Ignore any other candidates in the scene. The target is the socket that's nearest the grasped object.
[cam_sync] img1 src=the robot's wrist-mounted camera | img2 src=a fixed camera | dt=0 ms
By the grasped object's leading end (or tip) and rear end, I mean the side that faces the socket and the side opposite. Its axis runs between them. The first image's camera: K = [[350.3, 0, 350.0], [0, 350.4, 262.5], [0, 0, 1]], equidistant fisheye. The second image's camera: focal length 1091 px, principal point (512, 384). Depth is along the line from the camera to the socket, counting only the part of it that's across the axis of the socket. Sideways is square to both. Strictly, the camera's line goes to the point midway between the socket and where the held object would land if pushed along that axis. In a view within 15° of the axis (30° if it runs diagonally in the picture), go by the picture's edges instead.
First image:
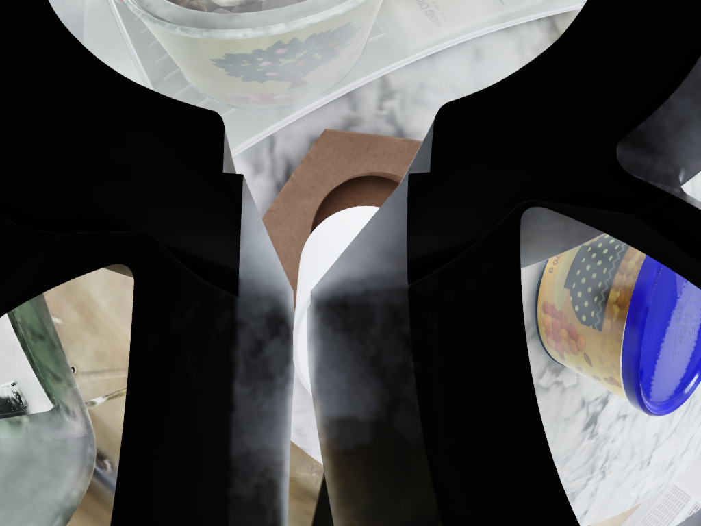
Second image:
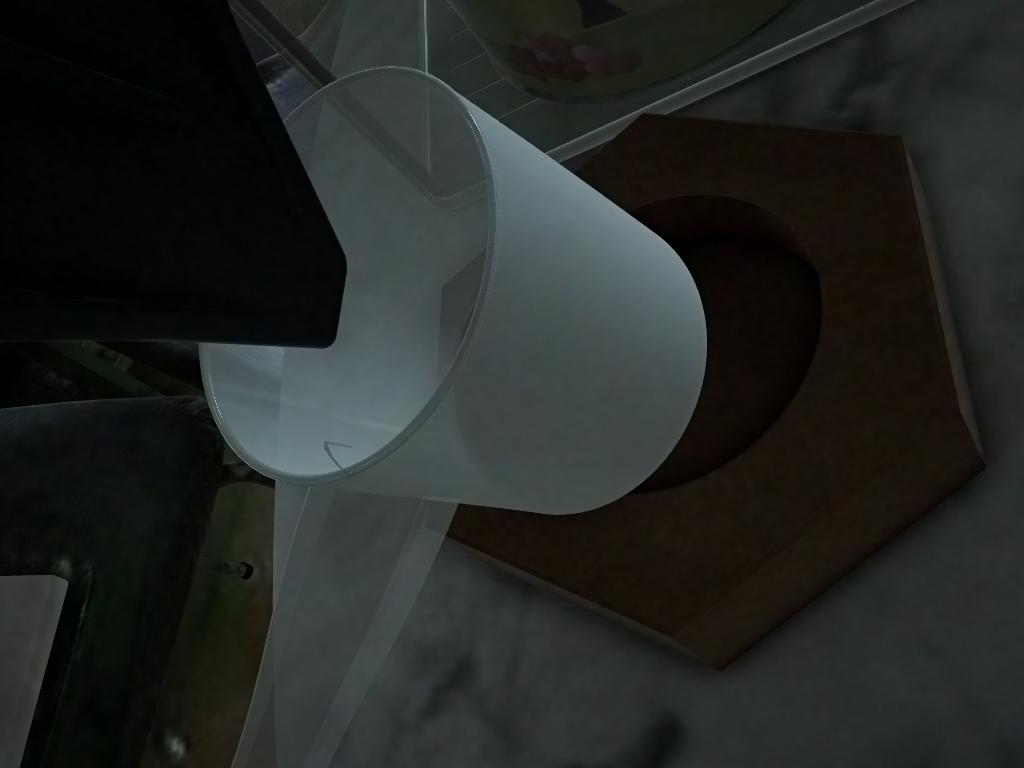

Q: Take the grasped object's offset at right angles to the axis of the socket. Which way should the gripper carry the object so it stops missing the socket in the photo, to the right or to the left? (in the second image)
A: It should carry it to the right.
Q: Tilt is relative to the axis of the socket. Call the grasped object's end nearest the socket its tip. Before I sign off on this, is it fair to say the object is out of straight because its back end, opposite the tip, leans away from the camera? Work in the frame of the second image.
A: No
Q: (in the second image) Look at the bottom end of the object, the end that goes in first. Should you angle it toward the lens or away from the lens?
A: toward
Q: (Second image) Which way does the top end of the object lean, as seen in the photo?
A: Left
